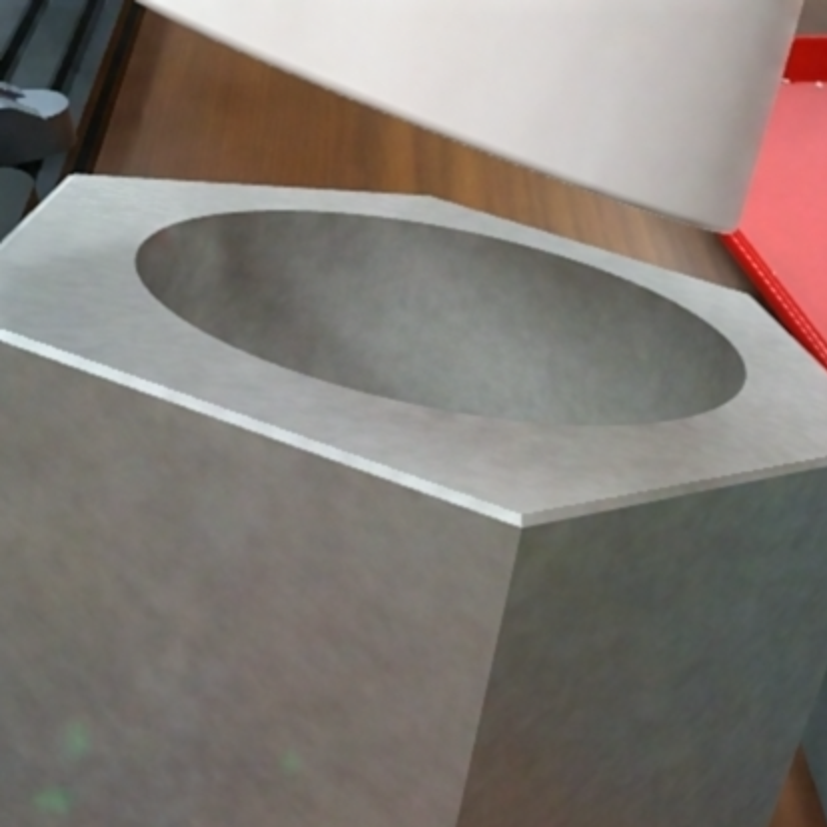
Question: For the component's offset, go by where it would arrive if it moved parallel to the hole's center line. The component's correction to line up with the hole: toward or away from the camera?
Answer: Away
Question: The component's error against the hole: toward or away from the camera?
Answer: Toward
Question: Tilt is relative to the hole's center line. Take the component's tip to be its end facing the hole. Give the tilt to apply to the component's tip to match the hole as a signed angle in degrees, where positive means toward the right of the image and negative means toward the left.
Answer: +8.9°
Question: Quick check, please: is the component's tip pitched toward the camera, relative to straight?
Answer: Yes
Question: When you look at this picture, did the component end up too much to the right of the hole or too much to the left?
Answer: left
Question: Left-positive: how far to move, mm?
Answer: -5.4 mm
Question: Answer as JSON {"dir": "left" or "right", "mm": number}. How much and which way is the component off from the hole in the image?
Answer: {"dir": "left", "mm": 5.4}
